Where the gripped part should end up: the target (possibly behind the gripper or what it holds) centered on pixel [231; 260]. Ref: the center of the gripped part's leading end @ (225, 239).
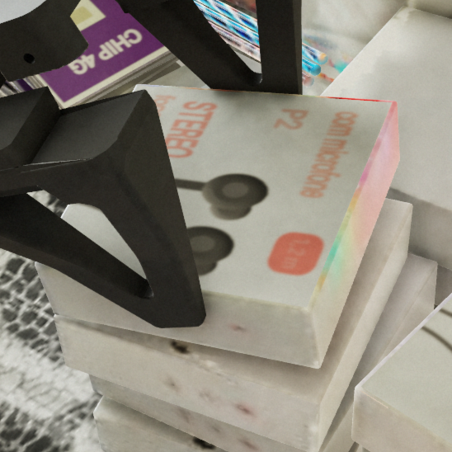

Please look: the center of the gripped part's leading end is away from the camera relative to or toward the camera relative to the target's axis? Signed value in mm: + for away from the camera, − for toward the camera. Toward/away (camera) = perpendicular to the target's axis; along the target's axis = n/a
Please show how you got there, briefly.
Leading end at (225, 239), target at (231, 260)
Gap along the axis ≈ 9.1 mm
Pushed straight on, it lands at (226, 261)
Its miss has a component of 0.6 px toward the camera
Scale that way ≈ 2.62 px/mm
Offset = 0.6 / 2.62 = 0.2 mm
Final answer: -0.2

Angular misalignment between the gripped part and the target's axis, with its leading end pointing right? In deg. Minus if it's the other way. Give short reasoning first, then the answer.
Leading end at (225, 239)
20 mm back along its center line: (214, 188)
If it were straight, that would be at (221, 188)
The difference has a component of 7.7 px left
At about 3.89 px/mm, that's 7.7 / 3.89 = 2.0 mm
Its top leans asin(2.0 / 20) = 6° that way, so its leading end points right
Final answer: 6

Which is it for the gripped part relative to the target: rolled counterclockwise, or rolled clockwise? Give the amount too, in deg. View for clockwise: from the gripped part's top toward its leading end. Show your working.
Across its leading end, its midline runs from (104, 222) to (363, 258)
Matched to the target, that would run from (107, 217) to (360, 264)
So it's rolled about 3° counterclockwise
Final answer: counterclockwise, 3°

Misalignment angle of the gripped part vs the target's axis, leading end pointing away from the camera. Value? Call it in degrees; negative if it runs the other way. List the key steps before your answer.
Leading end at (225, 239)
20 mm back along its center line: (214, 188)
If it were straight, that would be at (221, 188)
The difference has a component of 1.0 px away from the camera
At about 2.65 px/mm, that's 1.0 / 2.65 = 0.4 mm
Its top leans asin(0.4 / 20) = 1° that way, so its leading end points toward the camera
Final answer: -1

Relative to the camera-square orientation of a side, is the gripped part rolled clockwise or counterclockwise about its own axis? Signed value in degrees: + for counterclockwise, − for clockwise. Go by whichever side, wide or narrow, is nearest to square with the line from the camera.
-28
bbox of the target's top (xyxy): [53, 148, 412, 401]
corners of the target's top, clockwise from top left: (161, 148), (412, 202), (318, 401), (53, 316)
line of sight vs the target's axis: 42°
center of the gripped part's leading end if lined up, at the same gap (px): (229, 238)
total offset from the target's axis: 1.2 mm
